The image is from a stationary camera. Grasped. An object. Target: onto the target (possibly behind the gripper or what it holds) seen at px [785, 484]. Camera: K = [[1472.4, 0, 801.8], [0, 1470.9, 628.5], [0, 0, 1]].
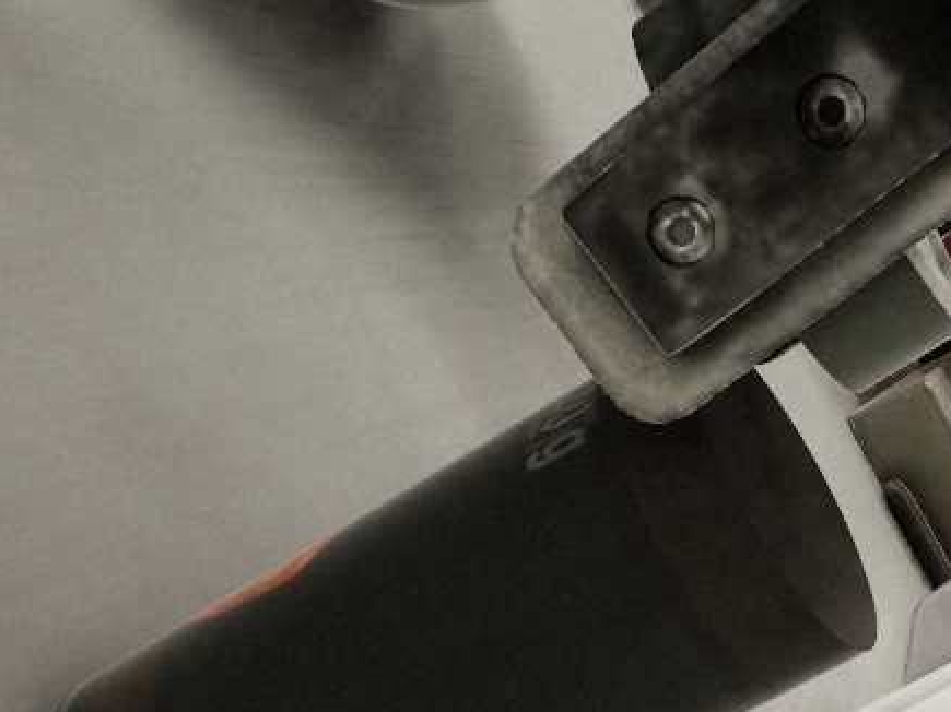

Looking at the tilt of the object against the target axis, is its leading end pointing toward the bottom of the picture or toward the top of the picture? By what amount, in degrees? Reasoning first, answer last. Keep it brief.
Leading end at (755, 211)
10 mm back along its center line: (843, 154)
If it were straight, that would be at (844, 156)
The difference has a component of 2.8 px toward the top of the picture
At about 10.86 px/mm, that's 2.8 / 10.86 = 0.3 mm
Its tail end leans asin(0.3 / 10) = 2° that way, so its leading end points toward the bottom of the picture
Answer: Down, 2 degrees

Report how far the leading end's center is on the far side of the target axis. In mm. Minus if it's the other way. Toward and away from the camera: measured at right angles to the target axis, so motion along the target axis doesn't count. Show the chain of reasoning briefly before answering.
Leading end at (755, 211), target at (785, 484)
Gap along the axis ≈ 13.0 mm
Pushed straight on, it lands at (644, 279)
Its miss has a component of 19.7 px nearer to the camera
Scale that way ≈ 2.3 px/mm
Offset = 19.7 / 2.3 = 8.6 mm
Answer: -8.6
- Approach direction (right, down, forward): [-0.86, 0.45, 0.27]
